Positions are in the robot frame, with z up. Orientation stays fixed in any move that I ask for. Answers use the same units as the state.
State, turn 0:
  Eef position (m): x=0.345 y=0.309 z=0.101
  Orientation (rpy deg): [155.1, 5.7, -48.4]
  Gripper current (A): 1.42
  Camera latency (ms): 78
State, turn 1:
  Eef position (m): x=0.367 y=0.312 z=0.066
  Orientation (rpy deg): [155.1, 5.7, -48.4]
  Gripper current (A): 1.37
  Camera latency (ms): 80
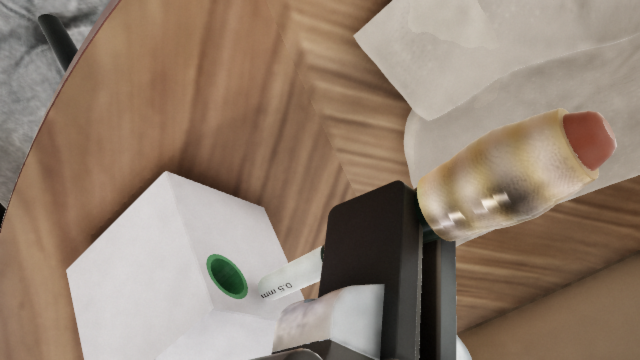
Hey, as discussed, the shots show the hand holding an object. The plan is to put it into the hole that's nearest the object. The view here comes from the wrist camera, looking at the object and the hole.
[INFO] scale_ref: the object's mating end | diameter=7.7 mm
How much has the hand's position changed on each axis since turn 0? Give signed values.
x=0.022 y=0.003 z=-0.035
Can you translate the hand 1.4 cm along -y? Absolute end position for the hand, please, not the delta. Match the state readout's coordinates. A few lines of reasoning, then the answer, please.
Now at x=0.367 y=0.312 z=0.066
Move by x=0.000 y=-0.014 z=0.000
x: 0.367 + 0.000 = 0.367
y: 0.312 - 0.014 = 0.298
z: 0.066 + 0.000 = 0.066
Answer: x=0.367 y=0.298 z=0.066
